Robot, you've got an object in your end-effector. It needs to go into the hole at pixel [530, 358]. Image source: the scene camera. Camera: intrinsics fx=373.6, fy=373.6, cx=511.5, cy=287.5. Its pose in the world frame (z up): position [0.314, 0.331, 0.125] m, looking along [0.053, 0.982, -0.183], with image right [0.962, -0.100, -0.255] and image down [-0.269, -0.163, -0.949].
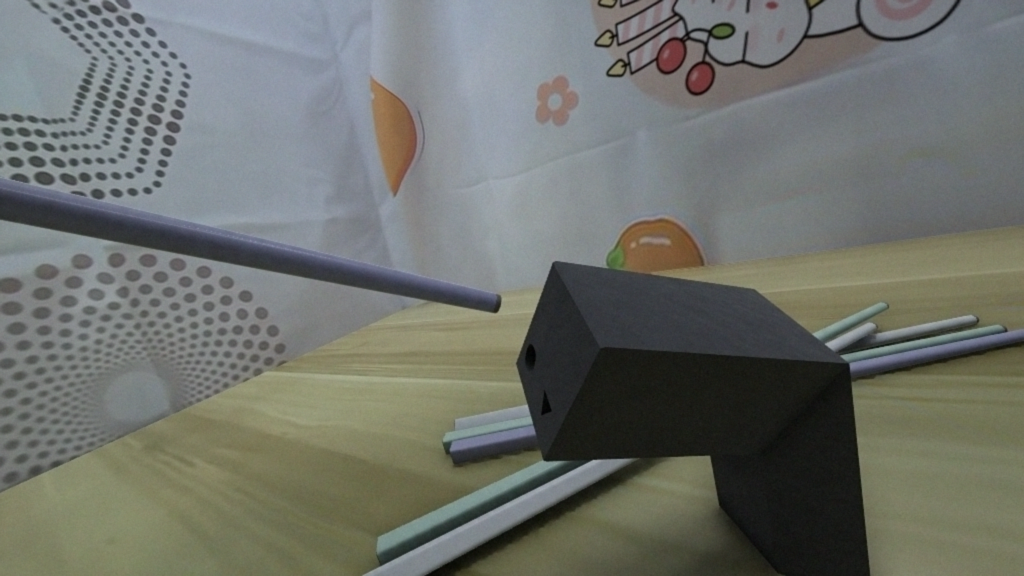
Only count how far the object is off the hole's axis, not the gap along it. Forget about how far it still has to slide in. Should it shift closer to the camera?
No
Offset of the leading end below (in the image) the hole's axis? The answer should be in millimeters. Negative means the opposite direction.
-10.8
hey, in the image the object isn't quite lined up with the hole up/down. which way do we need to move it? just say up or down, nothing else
down
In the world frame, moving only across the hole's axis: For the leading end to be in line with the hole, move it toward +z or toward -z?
-z
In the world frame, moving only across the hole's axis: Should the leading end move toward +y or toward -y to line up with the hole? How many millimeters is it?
-y, 0.3 mm
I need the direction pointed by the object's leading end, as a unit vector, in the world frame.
[0.85, 0.19, -0.50]
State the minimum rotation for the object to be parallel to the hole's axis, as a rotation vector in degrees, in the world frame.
[1, -6, -1]
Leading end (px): [498, 304]
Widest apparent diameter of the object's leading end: 20 px
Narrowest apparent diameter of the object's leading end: 6 px
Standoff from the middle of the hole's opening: 8.8 mm
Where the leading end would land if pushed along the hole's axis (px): [538, 308]
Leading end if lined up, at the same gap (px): [490, 356]
